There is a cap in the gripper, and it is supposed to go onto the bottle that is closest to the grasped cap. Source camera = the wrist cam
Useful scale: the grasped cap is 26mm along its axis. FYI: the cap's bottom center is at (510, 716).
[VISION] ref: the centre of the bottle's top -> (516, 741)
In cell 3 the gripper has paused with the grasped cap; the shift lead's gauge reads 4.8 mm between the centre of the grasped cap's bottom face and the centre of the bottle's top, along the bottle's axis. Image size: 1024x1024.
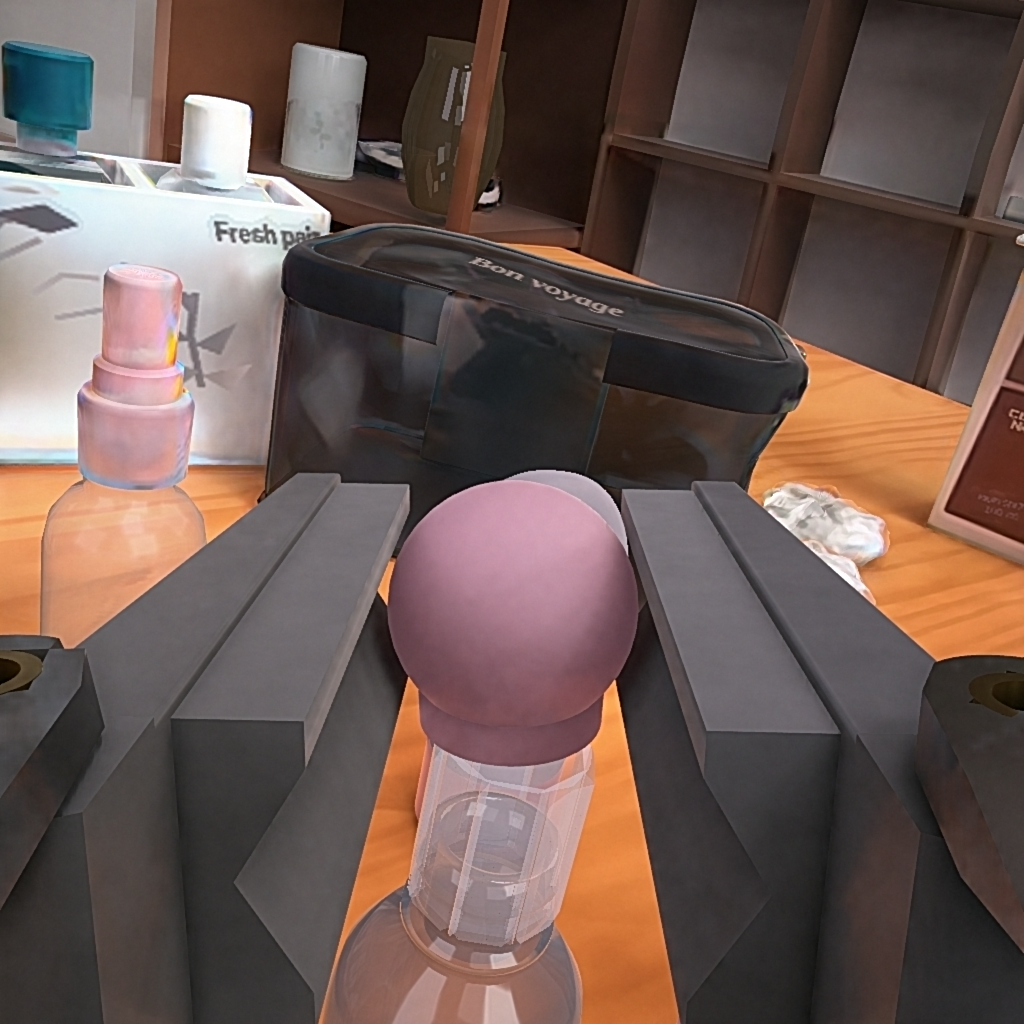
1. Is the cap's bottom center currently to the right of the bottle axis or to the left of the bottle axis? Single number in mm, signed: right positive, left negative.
-1.3
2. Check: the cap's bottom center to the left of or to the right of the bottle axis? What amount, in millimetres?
Left, 1.3 mm
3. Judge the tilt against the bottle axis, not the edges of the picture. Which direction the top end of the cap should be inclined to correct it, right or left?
It should be inclined to the right.
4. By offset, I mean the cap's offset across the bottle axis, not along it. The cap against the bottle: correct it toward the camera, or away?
away
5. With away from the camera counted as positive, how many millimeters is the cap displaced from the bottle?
-2.8 mm
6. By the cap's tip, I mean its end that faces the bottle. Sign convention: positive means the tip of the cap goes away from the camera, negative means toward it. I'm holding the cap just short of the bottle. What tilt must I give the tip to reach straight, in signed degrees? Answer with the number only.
2
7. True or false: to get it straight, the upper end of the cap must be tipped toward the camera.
True
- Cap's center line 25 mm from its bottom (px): (515, 493)
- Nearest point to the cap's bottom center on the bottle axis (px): (525, 705)
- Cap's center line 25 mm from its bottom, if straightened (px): (559, 503)
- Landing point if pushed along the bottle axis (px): (502, 753)
